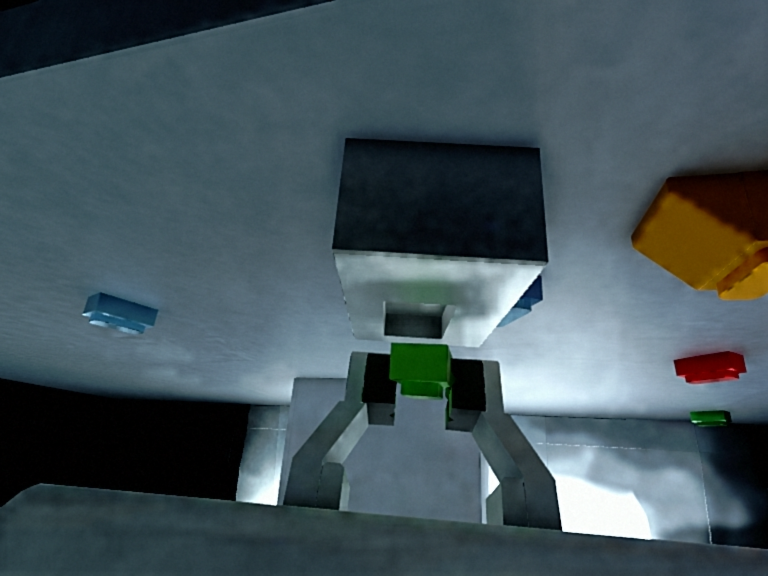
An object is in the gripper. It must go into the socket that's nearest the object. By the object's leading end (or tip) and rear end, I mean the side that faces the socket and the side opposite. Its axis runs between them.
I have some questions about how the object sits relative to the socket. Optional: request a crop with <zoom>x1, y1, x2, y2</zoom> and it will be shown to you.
<zoom>340, 270, 500, 430</zoom>
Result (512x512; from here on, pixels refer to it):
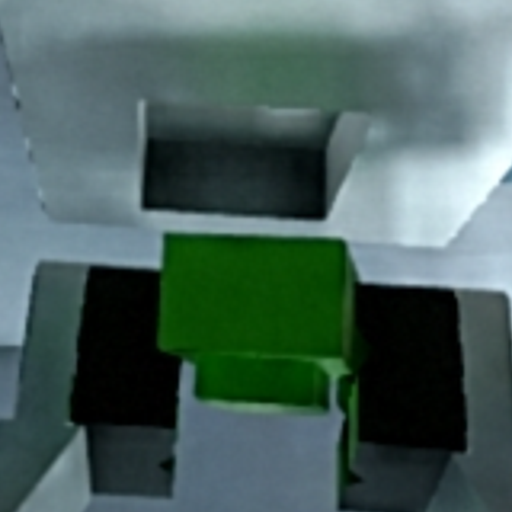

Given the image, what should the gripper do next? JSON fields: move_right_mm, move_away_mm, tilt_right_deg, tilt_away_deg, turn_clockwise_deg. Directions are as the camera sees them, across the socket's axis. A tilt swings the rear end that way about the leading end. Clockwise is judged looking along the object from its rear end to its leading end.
{"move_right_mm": -3.1, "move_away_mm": -1.5, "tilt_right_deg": 0, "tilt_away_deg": -6, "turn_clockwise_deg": 11}

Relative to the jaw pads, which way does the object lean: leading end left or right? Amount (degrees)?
1° left

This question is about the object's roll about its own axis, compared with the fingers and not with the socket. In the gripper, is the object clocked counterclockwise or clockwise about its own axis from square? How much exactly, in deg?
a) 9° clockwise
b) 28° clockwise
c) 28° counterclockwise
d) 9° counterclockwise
d

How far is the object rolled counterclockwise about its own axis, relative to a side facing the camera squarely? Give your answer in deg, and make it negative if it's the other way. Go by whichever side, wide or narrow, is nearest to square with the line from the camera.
6
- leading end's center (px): (271, 260)
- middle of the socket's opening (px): (243, 168)
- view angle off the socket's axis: 73°
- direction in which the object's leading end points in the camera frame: [0.06, -0.96, 0.27]
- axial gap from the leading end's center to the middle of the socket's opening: 8.8 mm
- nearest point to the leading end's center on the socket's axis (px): (239, 254)
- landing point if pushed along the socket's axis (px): (274, 173)
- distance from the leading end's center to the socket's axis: 3.4 mm
